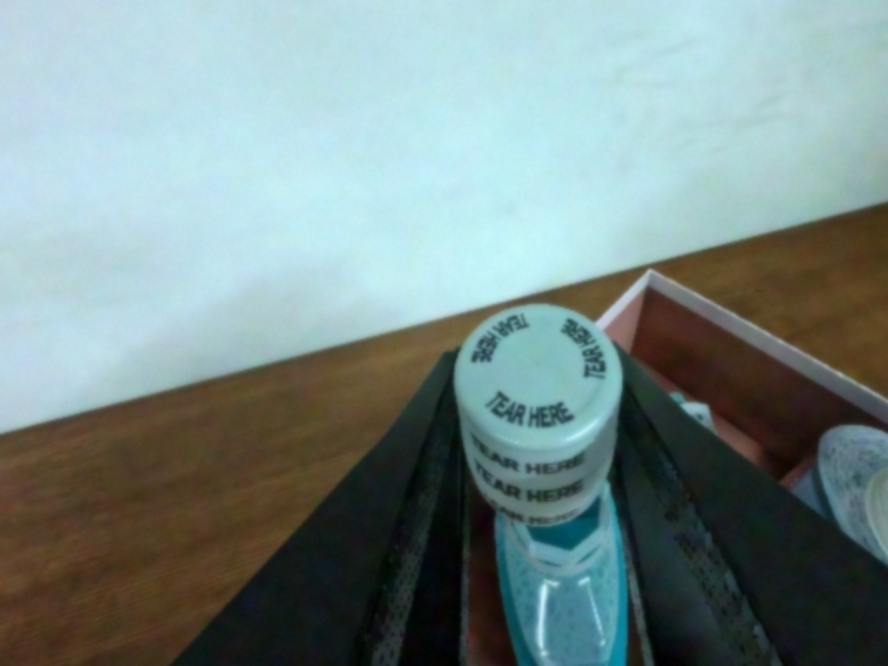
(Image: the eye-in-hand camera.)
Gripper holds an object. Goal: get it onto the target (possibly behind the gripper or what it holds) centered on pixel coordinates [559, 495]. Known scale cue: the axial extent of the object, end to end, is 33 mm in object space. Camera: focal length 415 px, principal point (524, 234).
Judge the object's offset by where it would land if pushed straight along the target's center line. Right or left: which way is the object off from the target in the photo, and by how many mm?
Left, 5.2 mm

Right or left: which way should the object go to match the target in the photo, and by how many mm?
Right, 5.2 mm

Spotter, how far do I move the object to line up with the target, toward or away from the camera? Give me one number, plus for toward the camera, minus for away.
+3.5 mm

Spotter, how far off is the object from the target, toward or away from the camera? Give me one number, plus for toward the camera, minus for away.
-3.5 mm

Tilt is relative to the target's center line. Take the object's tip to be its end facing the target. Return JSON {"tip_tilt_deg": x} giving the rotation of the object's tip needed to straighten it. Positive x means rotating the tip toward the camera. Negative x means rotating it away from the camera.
{"tip_tilt_deg": -5}
